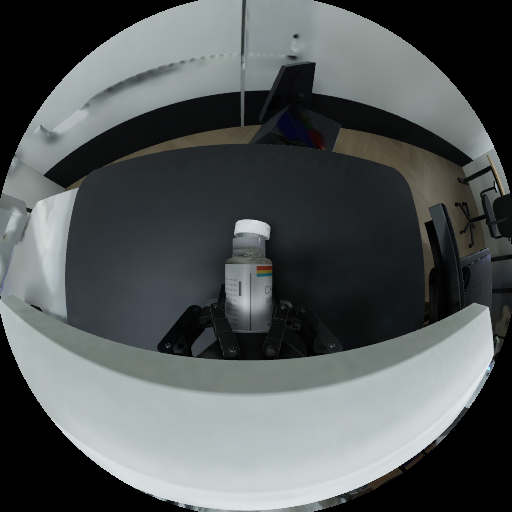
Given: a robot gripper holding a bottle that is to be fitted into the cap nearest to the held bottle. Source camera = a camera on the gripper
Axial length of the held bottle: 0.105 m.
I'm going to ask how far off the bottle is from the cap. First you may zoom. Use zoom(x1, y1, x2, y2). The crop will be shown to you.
zoom(180, 220, 330, 370)
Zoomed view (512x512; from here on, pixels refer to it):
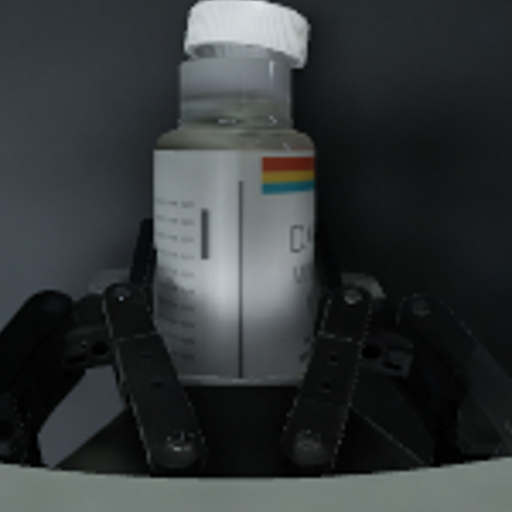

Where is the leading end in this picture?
x=235, y=65

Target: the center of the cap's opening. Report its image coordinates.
x=244, y=58

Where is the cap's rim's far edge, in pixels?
x=242, y=69

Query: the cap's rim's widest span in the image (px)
106 px

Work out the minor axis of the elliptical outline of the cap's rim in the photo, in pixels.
24 px

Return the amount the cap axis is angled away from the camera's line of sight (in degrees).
77.1°

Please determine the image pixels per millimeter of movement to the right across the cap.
3.0

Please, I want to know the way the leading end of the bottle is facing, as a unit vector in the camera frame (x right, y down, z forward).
[0.01, -1.00, 0.04]

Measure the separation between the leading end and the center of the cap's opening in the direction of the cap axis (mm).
4 mm

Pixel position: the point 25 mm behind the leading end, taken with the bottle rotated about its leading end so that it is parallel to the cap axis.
x=225, y=143

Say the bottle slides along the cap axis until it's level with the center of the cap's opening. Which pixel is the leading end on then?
x=237, y=52

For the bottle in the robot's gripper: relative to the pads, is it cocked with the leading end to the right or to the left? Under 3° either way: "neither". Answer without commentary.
neither

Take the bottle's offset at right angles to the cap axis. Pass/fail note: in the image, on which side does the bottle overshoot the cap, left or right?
Left

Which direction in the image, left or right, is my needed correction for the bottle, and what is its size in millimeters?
Right, 3 mm

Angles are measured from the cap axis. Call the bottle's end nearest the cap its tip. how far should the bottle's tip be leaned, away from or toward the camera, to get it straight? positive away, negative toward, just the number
+4.7°

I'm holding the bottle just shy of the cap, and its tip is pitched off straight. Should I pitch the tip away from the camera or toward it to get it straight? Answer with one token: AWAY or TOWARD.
AWAY

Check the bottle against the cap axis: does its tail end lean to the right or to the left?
Right

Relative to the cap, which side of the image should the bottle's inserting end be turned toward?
Right

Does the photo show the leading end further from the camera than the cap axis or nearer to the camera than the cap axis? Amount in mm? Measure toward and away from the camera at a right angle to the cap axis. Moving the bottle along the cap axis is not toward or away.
Unclear from this view: somewhere between 21 mm nearer and 0 mm. A closer look or another angle would help.
